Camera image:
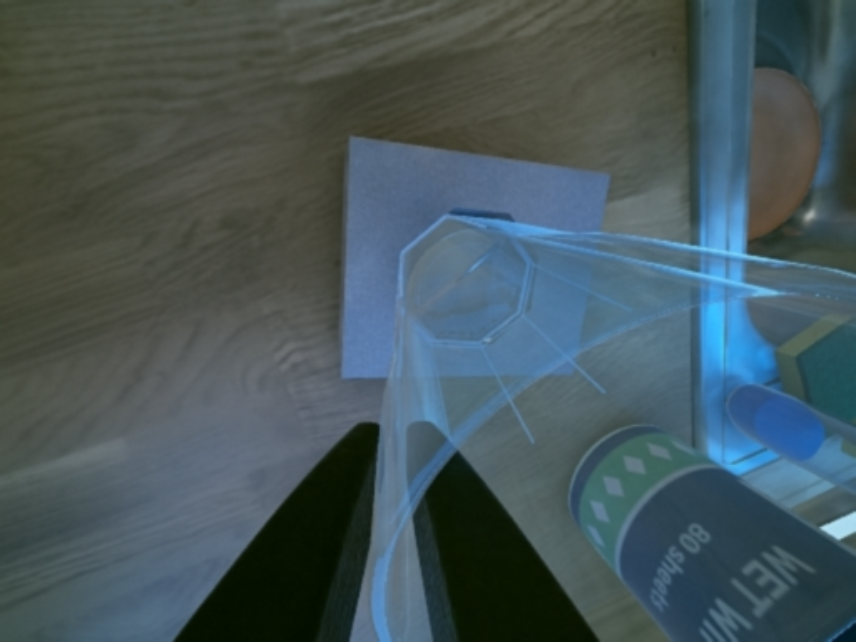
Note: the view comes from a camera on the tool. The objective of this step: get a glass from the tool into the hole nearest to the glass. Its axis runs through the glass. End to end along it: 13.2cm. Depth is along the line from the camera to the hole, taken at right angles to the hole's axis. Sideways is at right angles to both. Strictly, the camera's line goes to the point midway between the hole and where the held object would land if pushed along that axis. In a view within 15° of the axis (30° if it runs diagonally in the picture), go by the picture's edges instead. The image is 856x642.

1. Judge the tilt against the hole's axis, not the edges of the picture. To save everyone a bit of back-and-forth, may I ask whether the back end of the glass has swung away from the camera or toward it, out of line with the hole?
Toward
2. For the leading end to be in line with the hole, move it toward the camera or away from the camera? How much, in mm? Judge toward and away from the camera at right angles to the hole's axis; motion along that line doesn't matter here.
9.1 mm away
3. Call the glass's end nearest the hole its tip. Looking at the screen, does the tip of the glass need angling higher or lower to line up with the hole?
Lower
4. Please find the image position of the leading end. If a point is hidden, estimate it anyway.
(463, 283)
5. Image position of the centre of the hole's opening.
(474, 280)
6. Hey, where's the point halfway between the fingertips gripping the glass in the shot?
(394, 455)
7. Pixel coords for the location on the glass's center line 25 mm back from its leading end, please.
(477, 301)
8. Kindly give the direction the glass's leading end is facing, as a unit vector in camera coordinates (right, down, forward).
[-0.13, -0.37, 0.92]
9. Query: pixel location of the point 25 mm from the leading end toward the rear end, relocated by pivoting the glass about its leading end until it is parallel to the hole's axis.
(484, 293)
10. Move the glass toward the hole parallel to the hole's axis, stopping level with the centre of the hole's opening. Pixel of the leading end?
(454, 279)
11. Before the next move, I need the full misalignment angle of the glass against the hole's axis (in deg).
9
